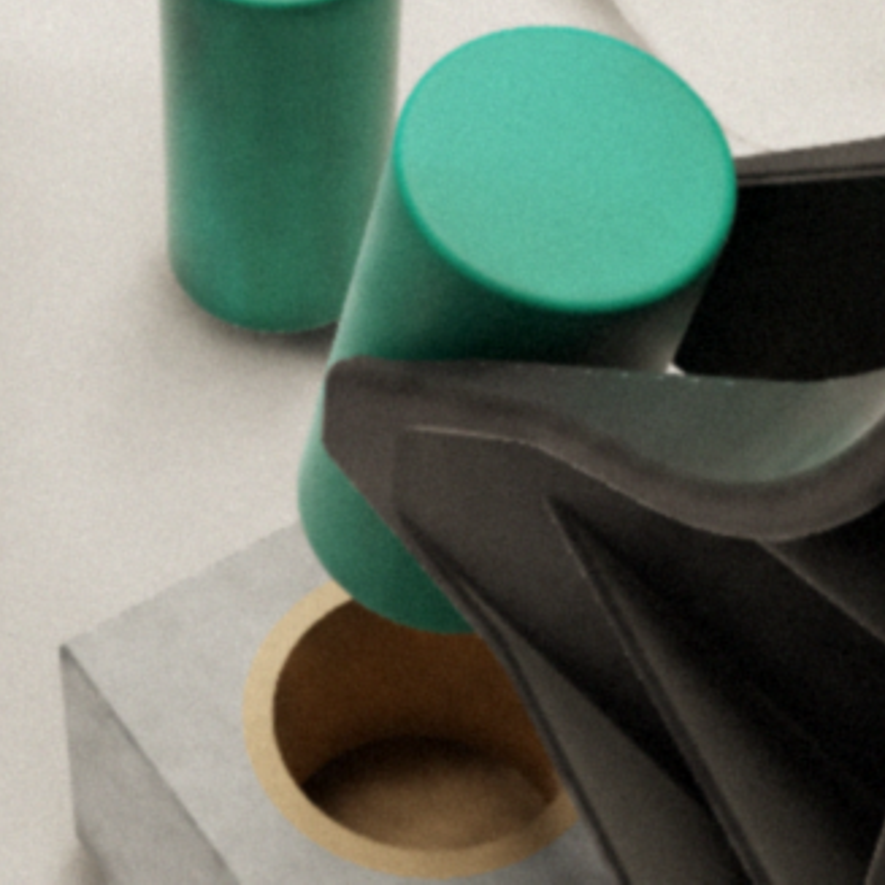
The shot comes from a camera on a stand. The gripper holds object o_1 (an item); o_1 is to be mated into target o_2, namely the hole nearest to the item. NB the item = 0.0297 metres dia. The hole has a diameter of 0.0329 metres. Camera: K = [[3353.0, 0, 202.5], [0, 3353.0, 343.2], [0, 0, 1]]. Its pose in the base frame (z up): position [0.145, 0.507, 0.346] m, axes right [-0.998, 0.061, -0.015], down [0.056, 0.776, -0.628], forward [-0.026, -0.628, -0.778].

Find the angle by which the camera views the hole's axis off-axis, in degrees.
33°

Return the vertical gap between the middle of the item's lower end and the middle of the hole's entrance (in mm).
27.2 mm

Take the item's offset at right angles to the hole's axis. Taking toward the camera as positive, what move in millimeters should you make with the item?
7.2 mm

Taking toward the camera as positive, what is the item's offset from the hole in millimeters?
-7.2 mm

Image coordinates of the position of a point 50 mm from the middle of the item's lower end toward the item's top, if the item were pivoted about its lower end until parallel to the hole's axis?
(465, 166)

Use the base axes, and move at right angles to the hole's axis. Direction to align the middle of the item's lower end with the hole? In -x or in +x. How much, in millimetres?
+x, 1.0 mm

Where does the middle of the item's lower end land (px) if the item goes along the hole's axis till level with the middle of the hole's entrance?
(431, 655)

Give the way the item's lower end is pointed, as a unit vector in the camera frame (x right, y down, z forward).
[-0.11, 0.52, 0.85]

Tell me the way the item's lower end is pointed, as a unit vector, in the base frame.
[0.12, -0.14, -0.98]

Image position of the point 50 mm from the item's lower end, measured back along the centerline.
(542, 227)

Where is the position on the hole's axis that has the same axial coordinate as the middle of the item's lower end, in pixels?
(439, 562)

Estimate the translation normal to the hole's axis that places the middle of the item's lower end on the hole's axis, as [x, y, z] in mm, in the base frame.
[1.0, 7.1, 0.0]

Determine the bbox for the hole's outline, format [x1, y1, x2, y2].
[272, 582, 586, 851]

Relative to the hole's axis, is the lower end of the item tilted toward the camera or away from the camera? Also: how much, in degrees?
Away, 7°

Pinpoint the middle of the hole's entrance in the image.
(429, 713)
